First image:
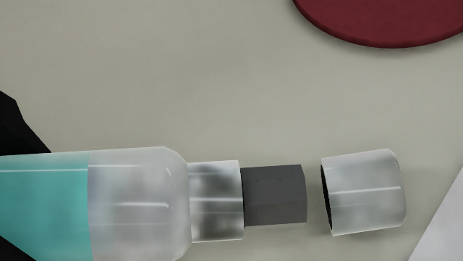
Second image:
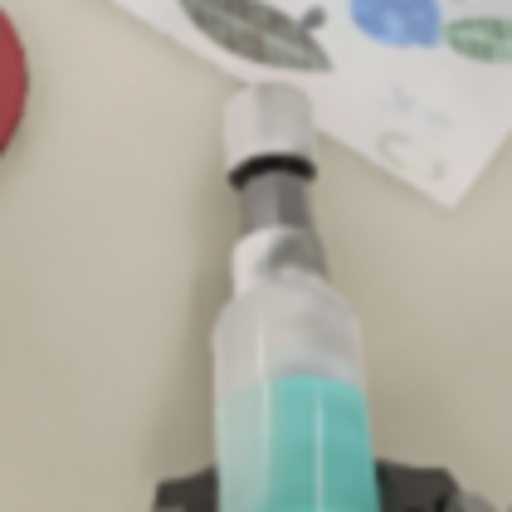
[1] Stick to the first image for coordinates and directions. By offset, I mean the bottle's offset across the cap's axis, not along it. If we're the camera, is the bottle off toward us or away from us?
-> toward us

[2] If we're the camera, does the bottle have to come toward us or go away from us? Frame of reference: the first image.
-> away from us

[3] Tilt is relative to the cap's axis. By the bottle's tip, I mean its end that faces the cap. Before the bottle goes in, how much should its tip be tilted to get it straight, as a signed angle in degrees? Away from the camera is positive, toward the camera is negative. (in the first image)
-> -7.1°

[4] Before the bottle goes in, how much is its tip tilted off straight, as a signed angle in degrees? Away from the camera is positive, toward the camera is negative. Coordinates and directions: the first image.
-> +7.1°

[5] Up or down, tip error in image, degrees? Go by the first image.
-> Down 4.8°

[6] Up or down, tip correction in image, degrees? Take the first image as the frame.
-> Up 4.8°

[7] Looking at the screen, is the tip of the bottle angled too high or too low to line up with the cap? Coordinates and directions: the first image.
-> Too low

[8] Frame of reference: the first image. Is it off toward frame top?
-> Yes
